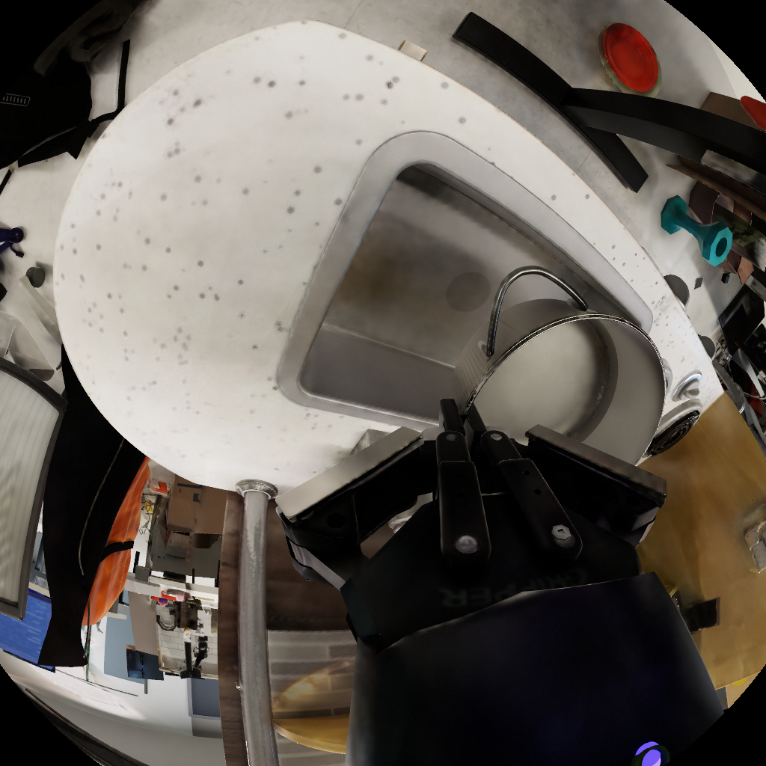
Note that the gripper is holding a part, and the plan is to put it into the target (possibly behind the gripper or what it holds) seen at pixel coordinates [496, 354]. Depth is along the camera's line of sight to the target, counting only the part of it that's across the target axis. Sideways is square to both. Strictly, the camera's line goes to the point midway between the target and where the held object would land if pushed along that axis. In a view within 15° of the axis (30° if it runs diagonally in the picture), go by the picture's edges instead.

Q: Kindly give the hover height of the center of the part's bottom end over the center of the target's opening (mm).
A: 19.8

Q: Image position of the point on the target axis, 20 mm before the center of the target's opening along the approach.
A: (507, 376)

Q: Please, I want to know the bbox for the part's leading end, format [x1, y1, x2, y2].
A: [459, 307, 598, 446]

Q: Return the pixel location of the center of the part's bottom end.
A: (533, 383)

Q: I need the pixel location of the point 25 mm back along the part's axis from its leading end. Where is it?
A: (548, 401)

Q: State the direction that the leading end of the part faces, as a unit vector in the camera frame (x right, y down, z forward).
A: [0.03, -0.44, 0.90]

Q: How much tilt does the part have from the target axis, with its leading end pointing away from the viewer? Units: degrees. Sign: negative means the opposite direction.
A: 21

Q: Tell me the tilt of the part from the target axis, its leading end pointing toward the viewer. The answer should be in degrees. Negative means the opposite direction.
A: -21

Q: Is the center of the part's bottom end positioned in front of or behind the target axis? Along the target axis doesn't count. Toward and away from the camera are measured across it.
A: behind

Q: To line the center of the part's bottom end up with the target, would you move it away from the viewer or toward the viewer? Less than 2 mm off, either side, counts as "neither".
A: toward

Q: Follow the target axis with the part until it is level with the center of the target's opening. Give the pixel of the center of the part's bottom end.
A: (522, 362)

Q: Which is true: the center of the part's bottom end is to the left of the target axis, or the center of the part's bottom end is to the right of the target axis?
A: right

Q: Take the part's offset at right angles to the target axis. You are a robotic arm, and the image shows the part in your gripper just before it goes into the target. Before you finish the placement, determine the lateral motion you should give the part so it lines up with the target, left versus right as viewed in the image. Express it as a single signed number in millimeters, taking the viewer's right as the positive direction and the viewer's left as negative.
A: -13.5 mm
